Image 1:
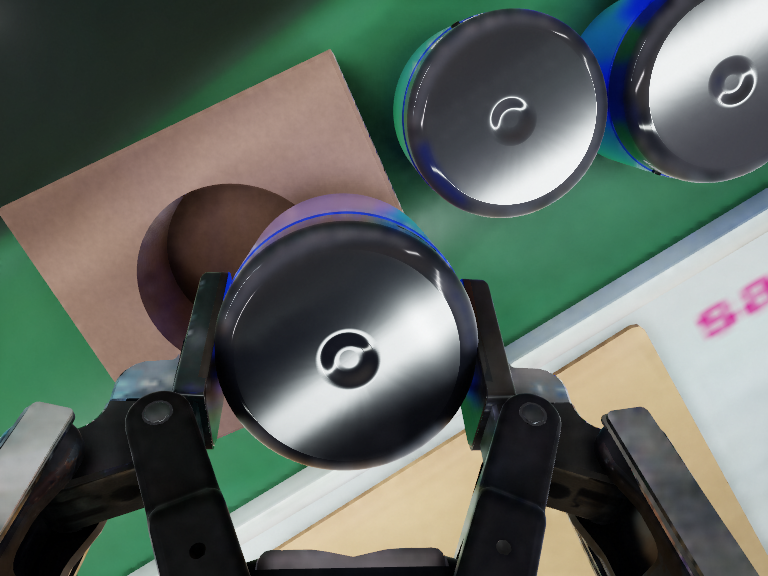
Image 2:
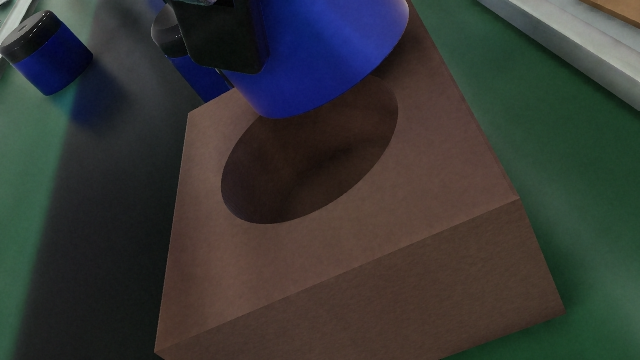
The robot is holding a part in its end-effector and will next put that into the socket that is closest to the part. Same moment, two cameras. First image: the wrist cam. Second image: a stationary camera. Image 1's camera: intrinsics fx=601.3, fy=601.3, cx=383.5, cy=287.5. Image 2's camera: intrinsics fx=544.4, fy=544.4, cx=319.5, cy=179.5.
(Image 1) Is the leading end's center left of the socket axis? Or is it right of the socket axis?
right
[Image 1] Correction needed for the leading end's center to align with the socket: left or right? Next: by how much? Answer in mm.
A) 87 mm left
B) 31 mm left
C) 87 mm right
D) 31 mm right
B
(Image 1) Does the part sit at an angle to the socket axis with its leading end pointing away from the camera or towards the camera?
away
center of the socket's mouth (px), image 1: [237, 281]
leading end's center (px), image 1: [344, 292]
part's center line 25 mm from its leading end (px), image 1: [346, 318]
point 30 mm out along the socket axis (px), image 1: [217, 319]
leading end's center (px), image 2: [326, 54]
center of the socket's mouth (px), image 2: [304, 141]
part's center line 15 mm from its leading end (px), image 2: [301, 17]
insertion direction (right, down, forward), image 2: [0.47, 0.63, 0.61]
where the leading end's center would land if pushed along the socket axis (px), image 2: [336, 70]
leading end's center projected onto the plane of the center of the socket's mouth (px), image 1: [344, 285]
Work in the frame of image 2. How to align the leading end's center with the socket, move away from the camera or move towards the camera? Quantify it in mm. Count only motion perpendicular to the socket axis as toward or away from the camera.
25 mm towards
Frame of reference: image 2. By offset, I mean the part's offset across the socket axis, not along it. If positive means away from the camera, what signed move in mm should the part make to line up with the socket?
-25 mm
